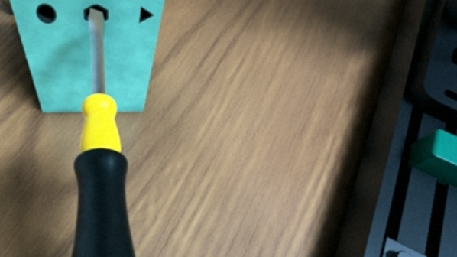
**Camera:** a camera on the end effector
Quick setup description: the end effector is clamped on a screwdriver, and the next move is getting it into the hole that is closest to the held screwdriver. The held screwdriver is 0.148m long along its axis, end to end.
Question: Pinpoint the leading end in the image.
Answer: (96, 11)
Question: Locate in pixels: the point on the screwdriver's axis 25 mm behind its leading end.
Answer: (97, 59)
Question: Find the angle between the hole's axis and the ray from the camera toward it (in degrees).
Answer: 34
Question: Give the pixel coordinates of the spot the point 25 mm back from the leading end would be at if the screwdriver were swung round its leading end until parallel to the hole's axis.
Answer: (97, 57)
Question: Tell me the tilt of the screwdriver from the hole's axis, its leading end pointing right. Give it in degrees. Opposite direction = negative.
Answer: 0
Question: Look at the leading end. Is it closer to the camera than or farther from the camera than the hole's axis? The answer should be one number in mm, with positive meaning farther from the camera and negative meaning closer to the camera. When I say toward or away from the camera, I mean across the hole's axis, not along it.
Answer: -7.1
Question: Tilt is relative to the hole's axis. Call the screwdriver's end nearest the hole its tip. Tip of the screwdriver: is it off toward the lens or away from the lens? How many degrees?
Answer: Toward the lens, 2°
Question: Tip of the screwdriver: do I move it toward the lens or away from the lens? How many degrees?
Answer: Away from the lens, 2°
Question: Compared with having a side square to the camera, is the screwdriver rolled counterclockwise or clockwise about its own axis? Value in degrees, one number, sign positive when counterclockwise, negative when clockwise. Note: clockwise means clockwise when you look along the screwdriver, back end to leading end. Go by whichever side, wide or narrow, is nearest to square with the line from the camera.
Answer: -19
